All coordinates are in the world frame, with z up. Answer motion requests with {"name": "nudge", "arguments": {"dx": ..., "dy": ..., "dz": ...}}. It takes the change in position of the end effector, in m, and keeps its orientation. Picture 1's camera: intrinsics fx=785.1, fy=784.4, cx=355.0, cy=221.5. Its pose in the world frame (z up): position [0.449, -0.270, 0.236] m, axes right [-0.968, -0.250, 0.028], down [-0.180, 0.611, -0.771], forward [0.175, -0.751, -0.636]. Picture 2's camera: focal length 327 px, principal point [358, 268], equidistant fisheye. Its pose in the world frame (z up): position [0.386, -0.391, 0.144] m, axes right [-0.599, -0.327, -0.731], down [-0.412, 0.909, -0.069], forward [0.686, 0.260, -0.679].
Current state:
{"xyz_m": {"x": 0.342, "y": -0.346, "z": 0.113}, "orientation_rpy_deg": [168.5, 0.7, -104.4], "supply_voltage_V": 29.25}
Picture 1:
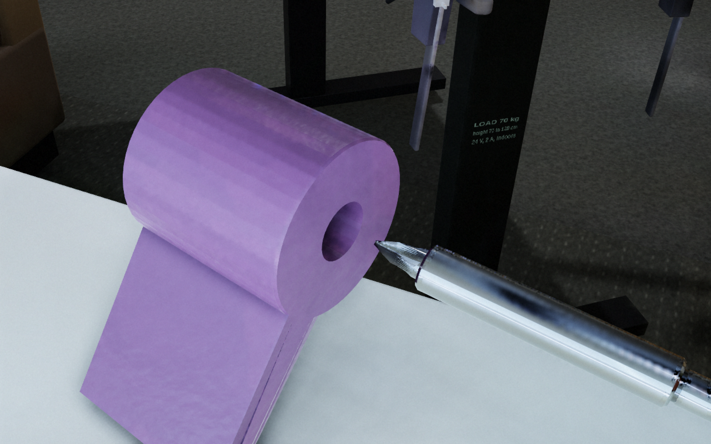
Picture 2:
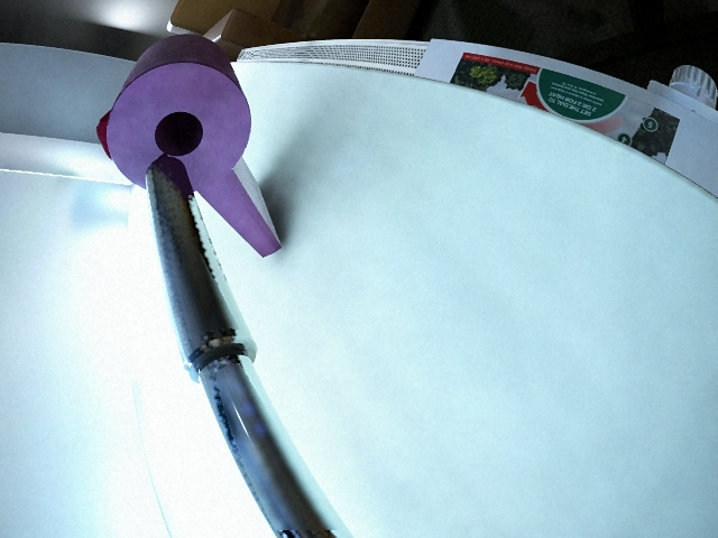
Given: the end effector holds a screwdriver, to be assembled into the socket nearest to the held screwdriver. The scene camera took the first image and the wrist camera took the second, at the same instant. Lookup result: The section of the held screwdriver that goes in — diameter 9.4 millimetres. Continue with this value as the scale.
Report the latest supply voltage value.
29.25 V
